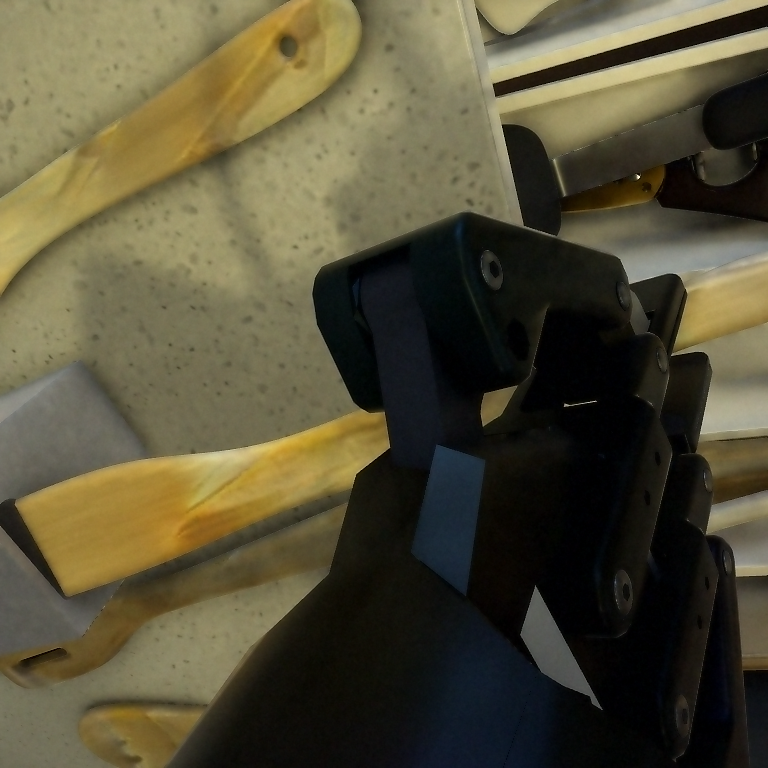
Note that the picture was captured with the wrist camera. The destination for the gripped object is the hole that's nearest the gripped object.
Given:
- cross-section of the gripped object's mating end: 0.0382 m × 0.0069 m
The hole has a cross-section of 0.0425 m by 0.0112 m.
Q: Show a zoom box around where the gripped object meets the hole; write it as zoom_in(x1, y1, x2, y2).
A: zoom_in(0, 250, 460, 710)
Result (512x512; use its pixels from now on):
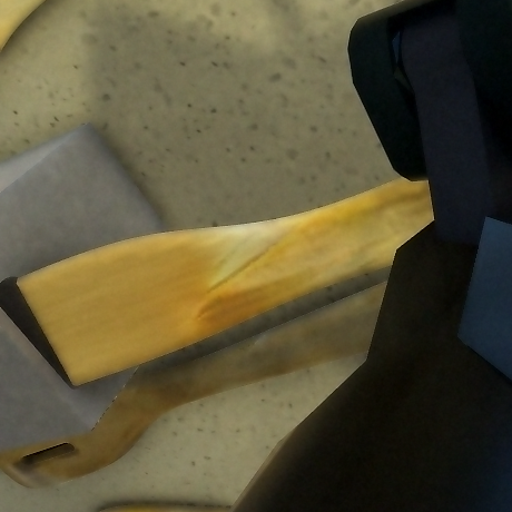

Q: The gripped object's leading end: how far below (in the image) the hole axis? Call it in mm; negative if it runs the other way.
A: -0.2
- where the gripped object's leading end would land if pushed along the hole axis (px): [46, 332]

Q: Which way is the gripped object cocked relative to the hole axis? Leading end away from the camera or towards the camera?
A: towards

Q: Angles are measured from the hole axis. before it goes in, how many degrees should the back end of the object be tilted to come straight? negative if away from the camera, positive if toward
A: +7.3°
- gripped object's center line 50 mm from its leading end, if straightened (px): [168, 296]
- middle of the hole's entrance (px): [46, 333]

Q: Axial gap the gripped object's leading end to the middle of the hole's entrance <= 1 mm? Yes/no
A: yes

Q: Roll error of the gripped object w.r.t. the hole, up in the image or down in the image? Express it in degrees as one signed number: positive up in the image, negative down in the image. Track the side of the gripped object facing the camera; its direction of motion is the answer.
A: 13.4
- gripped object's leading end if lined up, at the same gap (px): [47, 333]
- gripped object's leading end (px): [47, 332]
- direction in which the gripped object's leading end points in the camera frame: [-0.89, 0.36, 0.27]
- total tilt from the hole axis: 8.2 degrees
